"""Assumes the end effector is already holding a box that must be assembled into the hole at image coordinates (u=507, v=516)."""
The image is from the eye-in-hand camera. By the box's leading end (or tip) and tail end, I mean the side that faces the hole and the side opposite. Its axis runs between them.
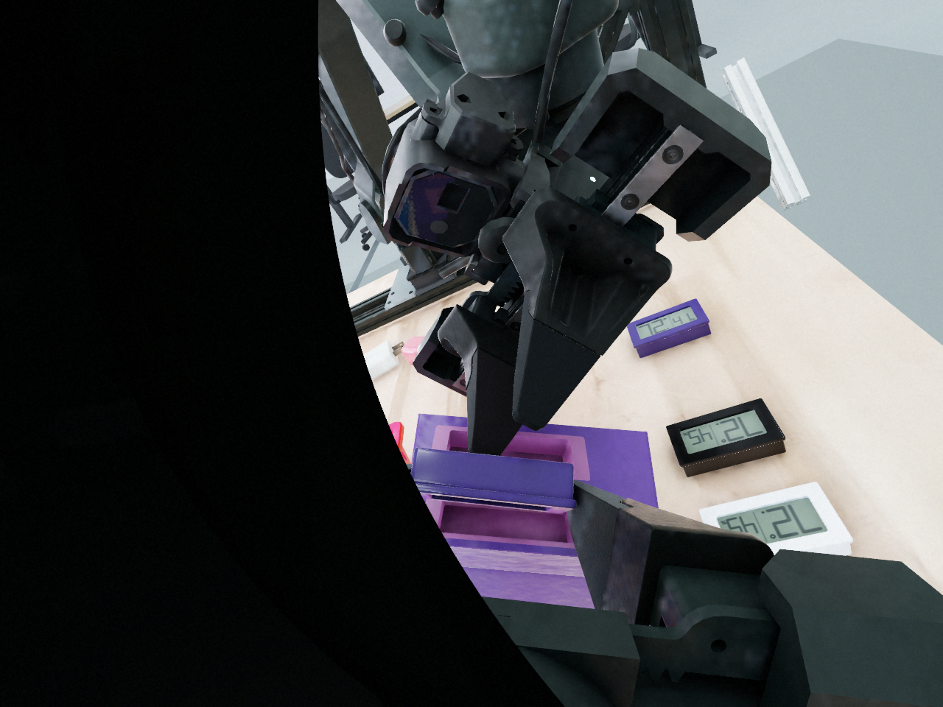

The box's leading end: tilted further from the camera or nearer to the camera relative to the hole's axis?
further
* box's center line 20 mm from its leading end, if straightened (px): [493, 468]
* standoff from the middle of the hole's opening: 24 mm
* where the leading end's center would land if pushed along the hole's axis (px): [486, 505]
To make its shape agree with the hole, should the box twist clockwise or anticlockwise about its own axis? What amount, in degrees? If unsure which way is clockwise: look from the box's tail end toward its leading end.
2° anticlockwise
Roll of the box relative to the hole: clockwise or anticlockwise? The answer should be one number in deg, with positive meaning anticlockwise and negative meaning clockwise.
-2
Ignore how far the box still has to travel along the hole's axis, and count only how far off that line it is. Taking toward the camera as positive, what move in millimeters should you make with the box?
2 mm
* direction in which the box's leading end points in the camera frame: [0.01, 0.36, 0.93]
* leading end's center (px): [489, 486]
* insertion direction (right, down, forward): [-0.04, 0.57, 0.82]
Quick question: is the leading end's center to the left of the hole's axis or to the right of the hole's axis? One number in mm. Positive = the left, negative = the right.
10
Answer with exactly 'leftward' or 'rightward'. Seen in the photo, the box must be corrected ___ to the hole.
rightward
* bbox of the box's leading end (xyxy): [416, 460, 561, 513]
